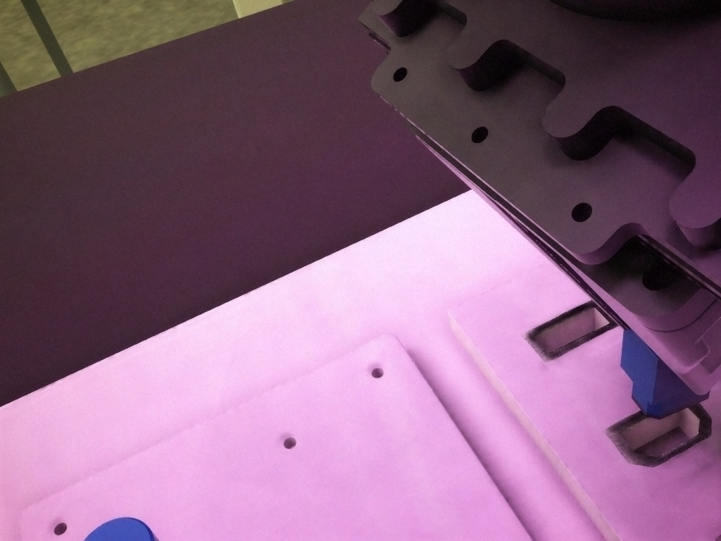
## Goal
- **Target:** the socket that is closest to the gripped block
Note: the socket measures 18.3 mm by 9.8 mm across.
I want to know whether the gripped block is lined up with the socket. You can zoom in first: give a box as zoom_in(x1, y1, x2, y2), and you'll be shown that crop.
zoom_in(521, 320, 721, 520)
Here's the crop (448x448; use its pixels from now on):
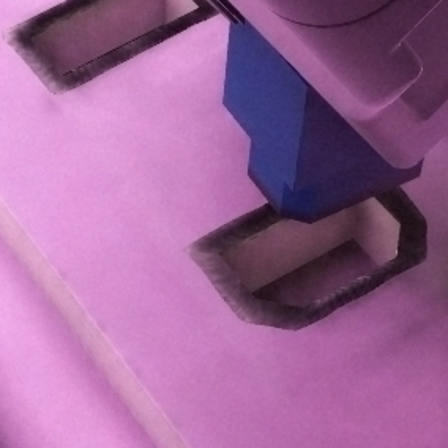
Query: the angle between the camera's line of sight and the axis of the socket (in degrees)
33
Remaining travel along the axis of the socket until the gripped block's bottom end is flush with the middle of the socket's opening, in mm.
12.2 mm
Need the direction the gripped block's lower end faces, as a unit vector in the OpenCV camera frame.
[0.16, 0.70, 0.70]
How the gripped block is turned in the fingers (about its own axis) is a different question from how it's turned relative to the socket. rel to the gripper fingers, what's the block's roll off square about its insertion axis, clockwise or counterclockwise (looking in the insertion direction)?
clockwise
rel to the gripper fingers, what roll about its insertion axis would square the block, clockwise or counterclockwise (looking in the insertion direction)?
counterclockwise
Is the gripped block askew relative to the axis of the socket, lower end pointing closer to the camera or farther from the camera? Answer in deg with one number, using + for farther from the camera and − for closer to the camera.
-1
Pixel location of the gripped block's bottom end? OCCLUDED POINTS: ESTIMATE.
(341, 171)
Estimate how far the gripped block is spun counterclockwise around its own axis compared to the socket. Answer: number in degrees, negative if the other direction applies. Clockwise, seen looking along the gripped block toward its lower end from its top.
-4
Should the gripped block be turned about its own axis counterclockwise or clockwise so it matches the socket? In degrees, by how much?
4 degrees counterclockwise
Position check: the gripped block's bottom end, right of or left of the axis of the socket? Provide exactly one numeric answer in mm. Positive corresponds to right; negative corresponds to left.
1.3
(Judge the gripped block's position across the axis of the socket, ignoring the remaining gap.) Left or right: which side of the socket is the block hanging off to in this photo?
right
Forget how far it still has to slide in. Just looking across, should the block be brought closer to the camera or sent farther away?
closer
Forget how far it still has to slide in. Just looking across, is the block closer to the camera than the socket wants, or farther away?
farther away
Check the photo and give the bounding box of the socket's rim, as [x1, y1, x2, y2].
[220, 183, 400, 307]
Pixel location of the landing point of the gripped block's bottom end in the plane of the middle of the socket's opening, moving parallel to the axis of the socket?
(333, 238)
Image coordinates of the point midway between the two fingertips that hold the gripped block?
(383, 66)
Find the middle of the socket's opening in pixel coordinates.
(319, 248)
